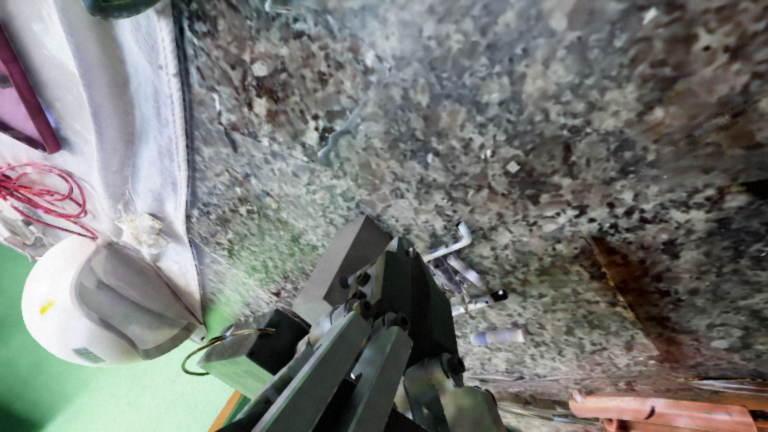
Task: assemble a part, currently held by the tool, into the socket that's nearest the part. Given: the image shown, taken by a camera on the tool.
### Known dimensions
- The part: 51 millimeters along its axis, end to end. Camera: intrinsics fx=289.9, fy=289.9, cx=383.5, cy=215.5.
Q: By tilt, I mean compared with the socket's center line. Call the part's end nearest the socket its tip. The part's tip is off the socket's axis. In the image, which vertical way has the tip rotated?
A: Down
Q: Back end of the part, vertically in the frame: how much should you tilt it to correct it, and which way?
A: 10°, down
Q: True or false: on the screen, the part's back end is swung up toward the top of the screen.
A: True
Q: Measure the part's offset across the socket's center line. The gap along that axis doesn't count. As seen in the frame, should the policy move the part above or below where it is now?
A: Above
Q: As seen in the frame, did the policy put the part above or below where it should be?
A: Below
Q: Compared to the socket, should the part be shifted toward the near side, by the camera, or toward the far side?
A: Toward the near side, 2.3 mm.
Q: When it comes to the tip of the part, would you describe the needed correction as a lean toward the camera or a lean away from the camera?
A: Toward
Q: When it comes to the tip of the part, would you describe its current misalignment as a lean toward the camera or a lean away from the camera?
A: Away
